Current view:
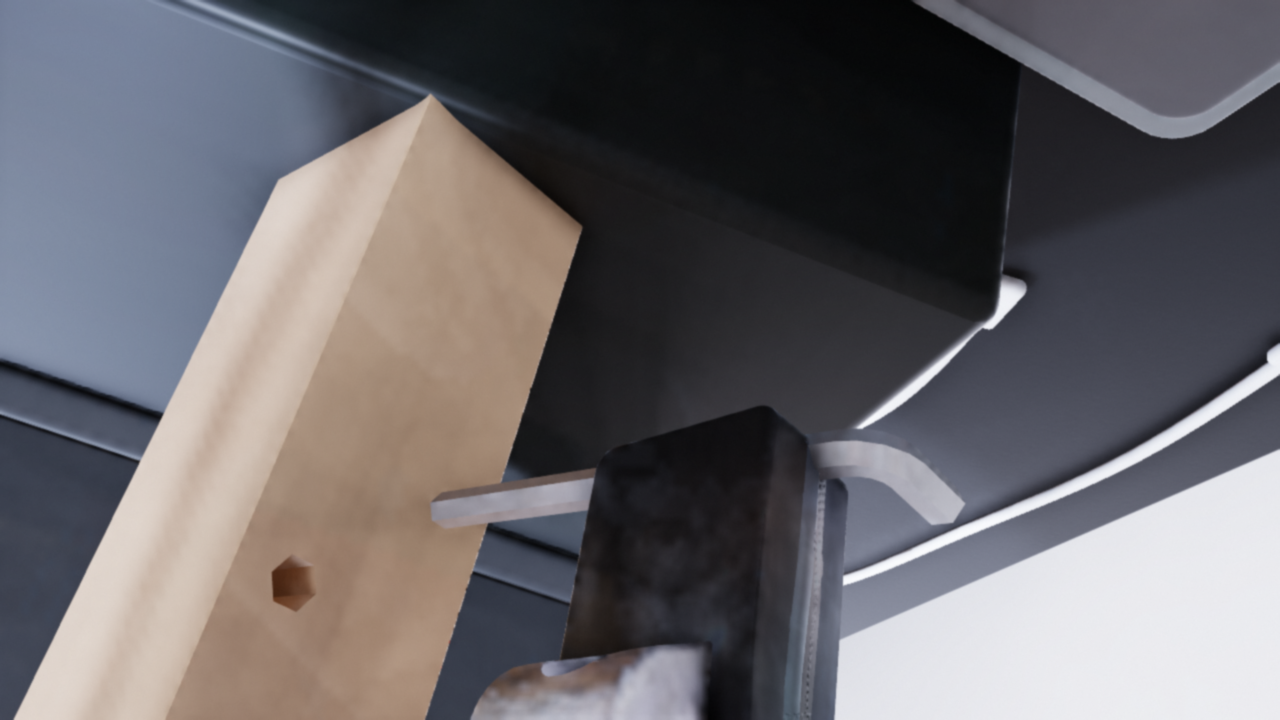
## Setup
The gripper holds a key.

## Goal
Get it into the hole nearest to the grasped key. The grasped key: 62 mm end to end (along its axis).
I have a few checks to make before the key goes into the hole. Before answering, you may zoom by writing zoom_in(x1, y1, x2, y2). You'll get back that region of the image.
zoom_in(170, 230, 660, 720)
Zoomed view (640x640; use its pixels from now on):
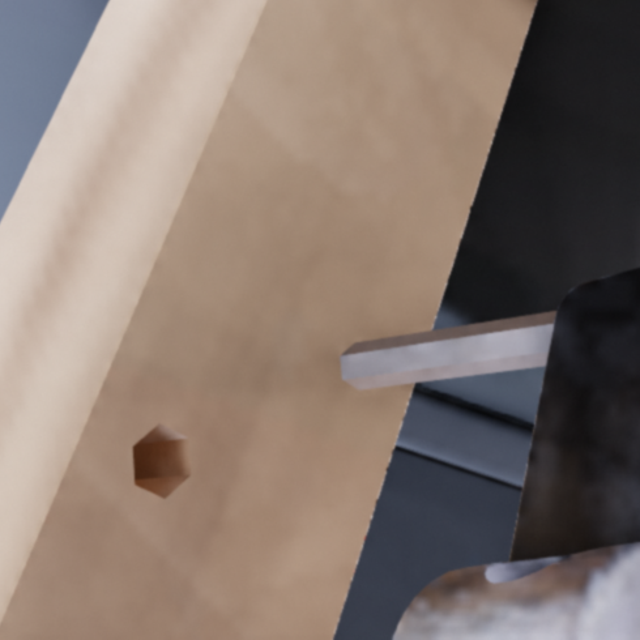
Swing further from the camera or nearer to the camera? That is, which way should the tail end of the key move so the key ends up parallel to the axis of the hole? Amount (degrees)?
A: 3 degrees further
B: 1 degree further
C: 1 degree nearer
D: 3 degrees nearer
D
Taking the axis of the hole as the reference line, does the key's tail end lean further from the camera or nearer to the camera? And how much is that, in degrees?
Further, 3 degrees
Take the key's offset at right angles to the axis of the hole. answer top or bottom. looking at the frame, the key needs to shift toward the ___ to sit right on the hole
bottom
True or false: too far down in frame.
False
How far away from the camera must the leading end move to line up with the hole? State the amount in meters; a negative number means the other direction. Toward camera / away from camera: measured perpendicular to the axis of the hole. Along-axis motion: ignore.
-0.002
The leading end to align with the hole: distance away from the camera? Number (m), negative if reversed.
-0.002
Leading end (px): (356, 366)
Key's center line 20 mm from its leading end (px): (511, 344)
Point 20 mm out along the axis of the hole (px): (271, 450)
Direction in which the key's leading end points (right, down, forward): [-0.76, 0.17, 0.62]
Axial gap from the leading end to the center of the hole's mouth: 0.032 m
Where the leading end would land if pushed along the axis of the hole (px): (170, 394)
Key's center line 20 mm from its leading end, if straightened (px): (502, 343)
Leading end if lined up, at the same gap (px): (349, 442)
